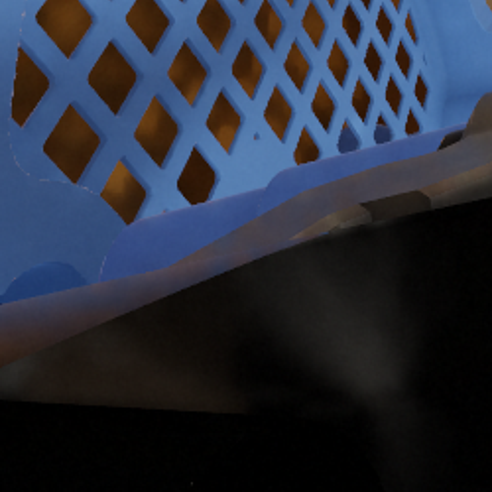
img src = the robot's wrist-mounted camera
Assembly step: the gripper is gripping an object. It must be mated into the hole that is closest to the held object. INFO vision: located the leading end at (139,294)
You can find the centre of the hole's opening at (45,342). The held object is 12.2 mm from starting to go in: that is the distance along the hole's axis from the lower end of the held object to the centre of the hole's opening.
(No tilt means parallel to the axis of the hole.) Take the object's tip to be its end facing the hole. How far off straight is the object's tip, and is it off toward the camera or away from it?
2°, toward the camera
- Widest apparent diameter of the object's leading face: 154 px
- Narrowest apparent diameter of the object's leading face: 92 px
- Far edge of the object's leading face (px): (183,285)
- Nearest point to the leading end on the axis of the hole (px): (139,321)
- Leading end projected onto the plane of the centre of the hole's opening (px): (46,314)
